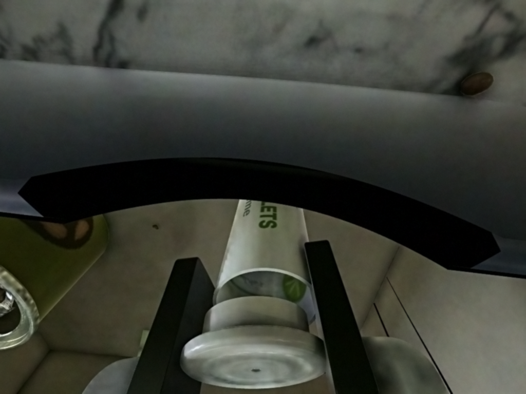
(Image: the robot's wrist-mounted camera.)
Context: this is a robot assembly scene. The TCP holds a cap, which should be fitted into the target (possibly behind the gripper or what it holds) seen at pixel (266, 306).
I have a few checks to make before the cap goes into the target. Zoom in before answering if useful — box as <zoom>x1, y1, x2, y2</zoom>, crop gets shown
<zoom>140, 184, 350, 394</zoom>
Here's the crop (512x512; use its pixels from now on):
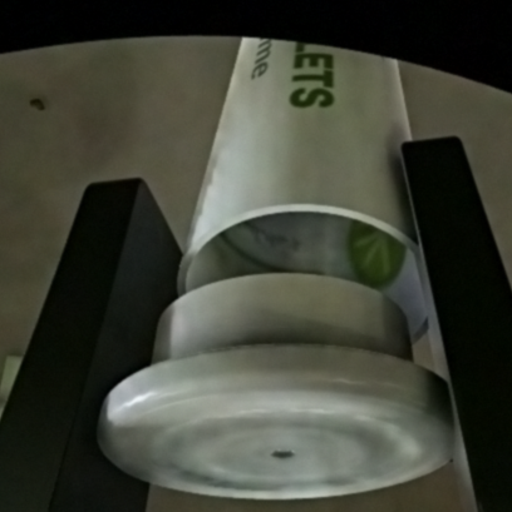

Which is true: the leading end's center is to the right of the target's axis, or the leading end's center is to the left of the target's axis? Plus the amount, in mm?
left, 2.4 mm

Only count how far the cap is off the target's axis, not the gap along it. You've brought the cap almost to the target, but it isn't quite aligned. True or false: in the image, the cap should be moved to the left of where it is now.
False

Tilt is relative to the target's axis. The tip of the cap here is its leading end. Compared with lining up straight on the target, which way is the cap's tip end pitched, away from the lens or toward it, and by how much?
Toward the lens, 10°

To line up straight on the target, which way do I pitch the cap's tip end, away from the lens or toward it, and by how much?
Away from the lens, 10°

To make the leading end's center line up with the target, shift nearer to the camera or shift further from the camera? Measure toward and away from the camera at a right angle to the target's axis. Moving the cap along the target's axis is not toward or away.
nearer

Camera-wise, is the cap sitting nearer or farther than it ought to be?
farther
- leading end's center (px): [283, 335]
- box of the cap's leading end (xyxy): [157, 273, 408, 383]
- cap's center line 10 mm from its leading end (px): [282, 443]
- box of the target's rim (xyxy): [186, 210, 431, 369]
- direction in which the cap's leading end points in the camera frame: [-0.02, -0.64, 0.77]
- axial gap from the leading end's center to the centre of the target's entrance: 3.4 mm
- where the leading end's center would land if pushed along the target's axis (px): [285, 307]
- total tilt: 11°
